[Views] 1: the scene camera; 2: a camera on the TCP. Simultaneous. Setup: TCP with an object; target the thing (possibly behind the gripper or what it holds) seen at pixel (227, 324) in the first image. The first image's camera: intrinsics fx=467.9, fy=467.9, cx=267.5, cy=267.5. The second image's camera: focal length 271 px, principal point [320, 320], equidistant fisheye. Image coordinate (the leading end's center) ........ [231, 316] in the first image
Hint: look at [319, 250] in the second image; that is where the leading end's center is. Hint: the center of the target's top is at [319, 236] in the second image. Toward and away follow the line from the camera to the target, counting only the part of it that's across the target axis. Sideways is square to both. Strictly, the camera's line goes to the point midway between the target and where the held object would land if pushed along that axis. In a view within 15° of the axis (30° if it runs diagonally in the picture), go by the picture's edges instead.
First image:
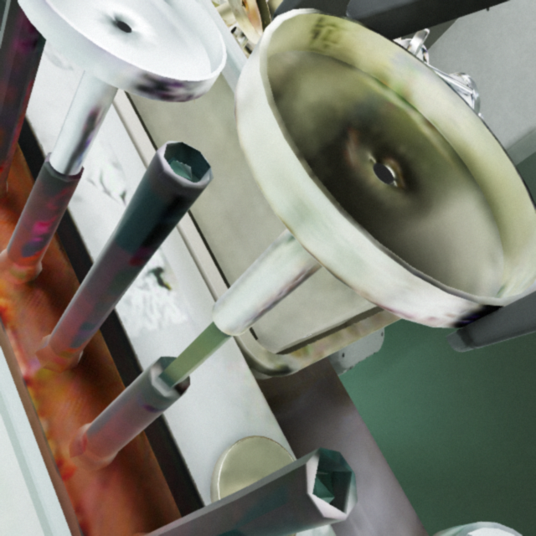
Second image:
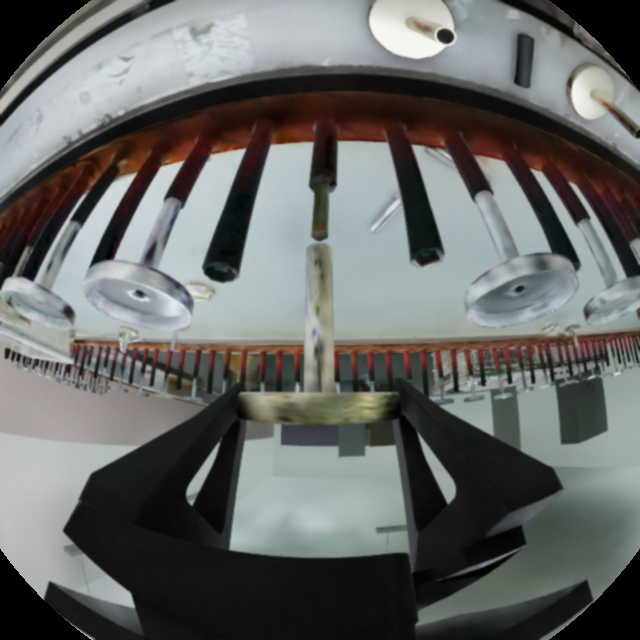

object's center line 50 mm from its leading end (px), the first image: [331, 222]
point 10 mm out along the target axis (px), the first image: [244, 309]
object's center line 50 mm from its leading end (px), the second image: [319, 354]
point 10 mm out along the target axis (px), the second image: [319, 252]
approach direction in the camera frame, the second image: [0.01, -0.92, 0.39]
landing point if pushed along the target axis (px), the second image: [319, 240]
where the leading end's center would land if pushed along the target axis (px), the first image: [220, 325]
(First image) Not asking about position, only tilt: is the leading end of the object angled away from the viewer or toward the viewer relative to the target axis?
away
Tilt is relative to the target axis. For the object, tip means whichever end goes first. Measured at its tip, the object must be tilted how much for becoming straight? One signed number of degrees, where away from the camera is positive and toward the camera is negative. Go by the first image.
-6°
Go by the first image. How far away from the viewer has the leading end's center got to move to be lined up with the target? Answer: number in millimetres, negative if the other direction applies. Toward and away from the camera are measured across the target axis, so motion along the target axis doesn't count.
2
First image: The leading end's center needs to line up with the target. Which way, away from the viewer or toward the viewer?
away
